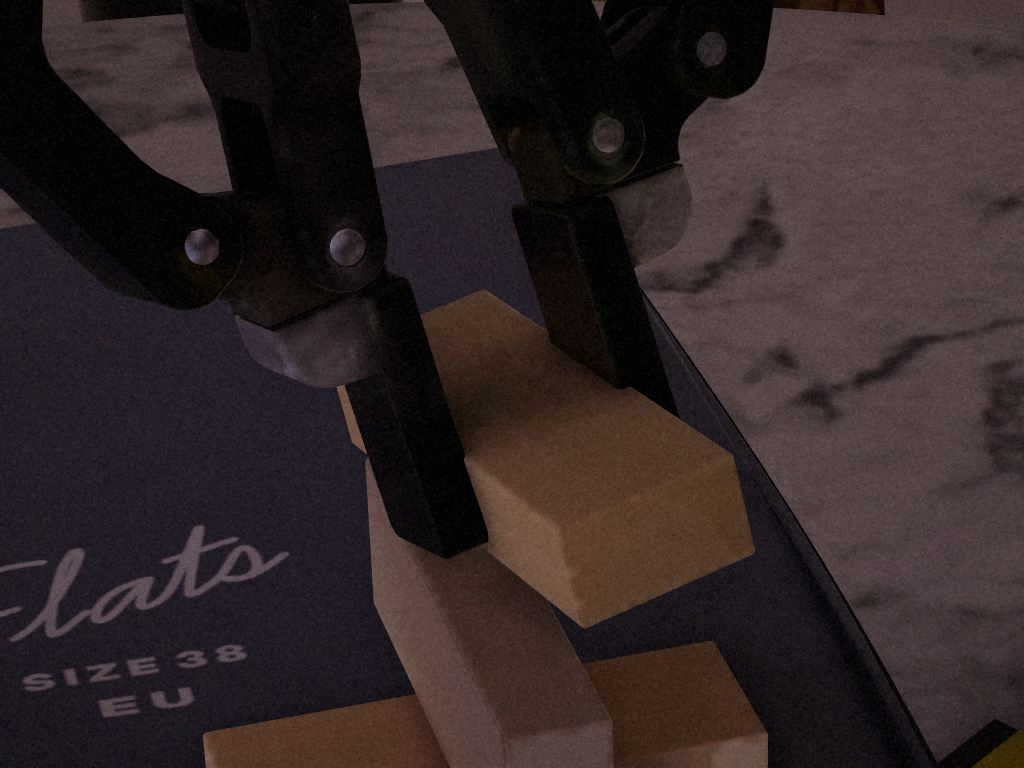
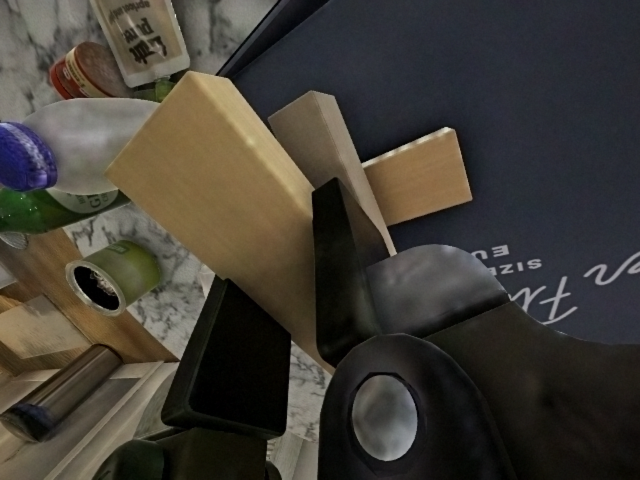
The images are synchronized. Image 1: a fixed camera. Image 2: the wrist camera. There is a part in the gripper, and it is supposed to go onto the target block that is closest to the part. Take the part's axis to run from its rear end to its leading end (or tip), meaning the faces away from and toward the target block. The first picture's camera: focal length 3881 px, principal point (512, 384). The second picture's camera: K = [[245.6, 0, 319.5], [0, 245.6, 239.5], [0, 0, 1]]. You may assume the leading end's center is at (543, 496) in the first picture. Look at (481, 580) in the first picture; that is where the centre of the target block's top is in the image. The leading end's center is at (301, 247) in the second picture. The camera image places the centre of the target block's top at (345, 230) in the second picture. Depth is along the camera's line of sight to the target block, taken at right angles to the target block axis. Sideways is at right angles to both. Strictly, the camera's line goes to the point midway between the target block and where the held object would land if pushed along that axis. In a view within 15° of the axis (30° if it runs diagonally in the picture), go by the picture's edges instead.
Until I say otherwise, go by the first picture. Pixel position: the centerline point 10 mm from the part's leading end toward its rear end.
(526, 430)
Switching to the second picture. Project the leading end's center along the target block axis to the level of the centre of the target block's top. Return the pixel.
(316, 225)
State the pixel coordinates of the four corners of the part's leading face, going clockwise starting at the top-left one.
(228, 76), (412, 314), (343, 343), (154, 157)
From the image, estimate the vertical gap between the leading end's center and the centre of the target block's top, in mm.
14 mm
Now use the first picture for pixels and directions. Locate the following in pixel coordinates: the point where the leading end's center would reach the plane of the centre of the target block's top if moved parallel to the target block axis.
(546, 586)
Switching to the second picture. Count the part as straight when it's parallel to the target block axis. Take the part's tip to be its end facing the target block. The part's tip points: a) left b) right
a
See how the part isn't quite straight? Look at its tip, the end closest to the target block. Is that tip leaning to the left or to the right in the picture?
Left
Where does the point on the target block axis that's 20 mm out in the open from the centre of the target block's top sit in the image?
(330, 264)
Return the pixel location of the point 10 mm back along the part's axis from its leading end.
(296, 269)
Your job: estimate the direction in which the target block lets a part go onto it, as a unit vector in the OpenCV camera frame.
[0.27, -0.44, 0.86]
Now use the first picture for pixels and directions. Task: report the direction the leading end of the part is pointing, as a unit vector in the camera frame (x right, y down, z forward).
[0.23, 0.88, 0.42]
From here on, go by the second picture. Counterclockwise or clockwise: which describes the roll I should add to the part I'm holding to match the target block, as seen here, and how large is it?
Clockwise, 10°.
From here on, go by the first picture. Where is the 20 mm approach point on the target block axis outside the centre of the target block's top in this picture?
(476, 454)
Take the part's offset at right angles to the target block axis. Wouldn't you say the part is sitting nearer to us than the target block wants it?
Yes
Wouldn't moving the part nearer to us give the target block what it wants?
No
